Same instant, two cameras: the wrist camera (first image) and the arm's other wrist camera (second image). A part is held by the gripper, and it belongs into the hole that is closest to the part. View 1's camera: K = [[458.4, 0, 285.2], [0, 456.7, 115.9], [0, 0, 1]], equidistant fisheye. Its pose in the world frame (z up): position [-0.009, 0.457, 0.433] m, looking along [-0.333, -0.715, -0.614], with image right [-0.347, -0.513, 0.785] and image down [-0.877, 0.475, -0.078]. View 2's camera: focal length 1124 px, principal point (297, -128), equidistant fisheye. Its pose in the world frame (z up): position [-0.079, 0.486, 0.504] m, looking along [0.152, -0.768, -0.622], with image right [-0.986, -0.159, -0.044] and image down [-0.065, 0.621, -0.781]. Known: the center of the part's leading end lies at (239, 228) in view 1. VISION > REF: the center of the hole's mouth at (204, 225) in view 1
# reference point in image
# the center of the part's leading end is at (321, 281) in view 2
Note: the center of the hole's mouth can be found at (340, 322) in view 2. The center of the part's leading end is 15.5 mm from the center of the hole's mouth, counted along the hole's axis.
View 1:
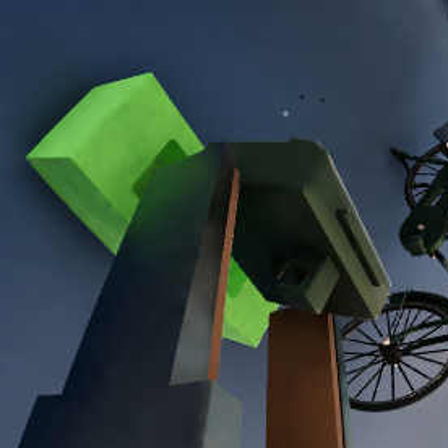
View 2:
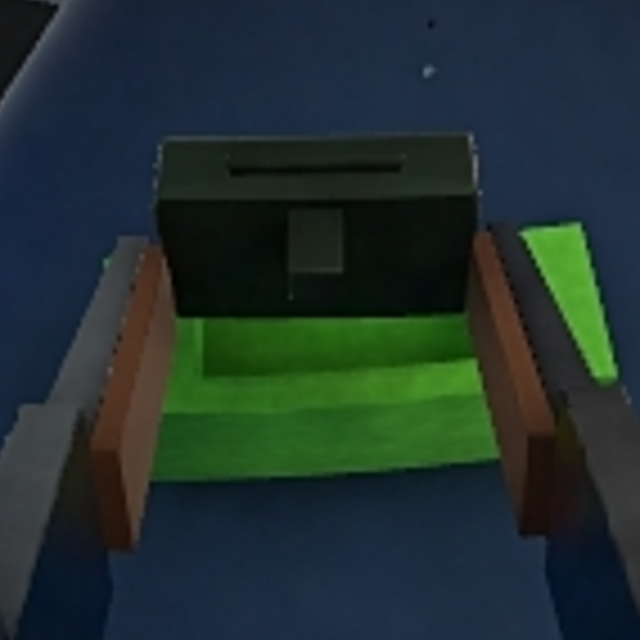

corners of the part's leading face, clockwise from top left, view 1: (210, 138), (290, 262), (266, 303), (173, 180)

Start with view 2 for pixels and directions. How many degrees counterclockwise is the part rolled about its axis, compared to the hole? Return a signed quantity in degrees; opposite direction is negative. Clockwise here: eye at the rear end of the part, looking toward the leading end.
-3

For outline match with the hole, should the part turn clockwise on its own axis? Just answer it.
no

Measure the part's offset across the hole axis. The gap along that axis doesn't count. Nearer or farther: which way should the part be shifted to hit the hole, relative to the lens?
Farther

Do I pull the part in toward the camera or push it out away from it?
Push it out away from the camera, 1.5 mm.
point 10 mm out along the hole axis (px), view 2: (339, 291)
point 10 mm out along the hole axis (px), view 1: (231, 228)
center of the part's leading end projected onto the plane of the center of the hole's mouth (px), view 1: (195, 222)

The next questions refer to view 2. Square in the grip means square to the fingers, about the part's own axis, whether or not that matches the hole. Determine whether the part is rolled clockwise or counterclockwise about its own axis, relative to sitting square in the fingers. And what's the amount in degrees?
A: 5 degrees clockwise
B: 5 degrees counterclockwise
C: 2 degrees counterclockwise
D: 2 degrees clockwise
D
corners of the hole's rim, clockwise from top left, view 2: (194, 283), (477, 263), (493, 357), (194, 379)
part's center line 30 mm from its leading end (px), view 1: (354, 239)
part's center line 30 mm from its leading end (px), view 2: (315, 161)
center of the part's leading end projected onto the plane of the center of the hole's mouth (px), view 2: (323, 330)

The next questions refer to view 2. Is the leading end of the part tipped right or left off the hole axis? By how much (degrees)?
0 degrees
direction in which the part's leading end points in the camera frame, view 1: [-0.79, 0.08, 0.61]

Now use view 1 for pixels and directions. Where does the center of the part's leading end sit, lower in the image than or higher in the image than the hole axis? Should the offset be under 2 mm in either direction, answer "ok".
ok

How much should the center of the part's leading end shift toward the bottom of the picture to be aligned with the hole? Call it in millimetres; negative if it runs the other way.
+0.4

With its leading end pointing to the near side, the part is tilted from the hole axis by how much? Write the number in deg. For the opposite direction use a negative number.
0
